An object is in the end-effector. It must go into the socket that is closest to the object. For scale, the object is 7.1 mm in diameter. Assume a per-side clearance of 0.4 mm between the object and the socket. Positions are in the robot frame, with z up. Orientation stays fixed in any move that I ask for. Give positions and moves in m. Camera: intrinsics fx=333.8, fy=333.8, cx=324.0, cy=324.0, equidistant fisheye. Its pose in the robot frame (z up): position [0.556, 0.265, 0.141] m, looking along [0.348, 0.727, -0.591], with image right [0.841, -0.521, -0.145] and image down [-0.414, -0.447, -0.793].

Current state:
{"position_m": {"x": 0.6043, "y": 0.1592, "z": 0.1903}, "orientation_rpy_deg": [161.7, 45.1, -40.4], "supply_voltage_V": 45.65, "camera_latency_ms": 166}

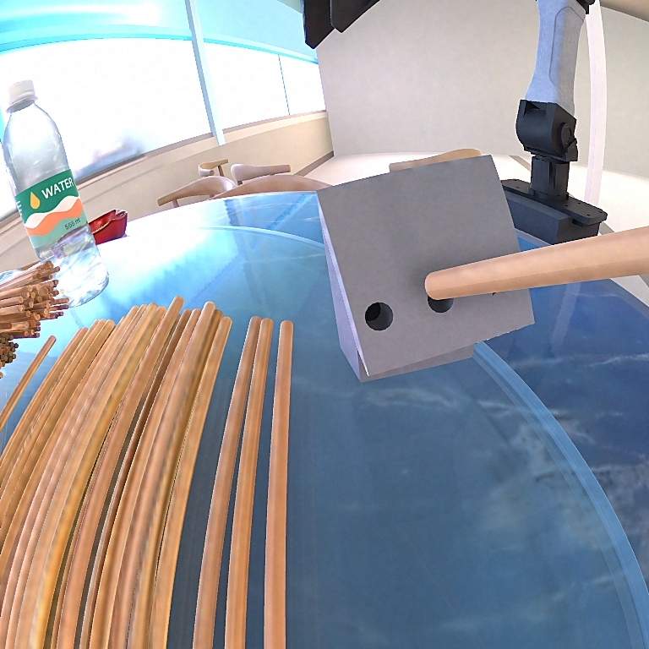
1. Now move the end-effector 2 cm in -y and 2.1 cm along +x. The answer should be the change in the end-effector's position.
{"x": 0.0210, "y": -0.0200, "z": 0.0000}
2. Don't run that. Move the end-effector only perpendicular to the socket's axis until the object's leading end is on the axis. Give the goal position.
{"x": 0.6070, "y": 0.1553, "z": 0.1865}
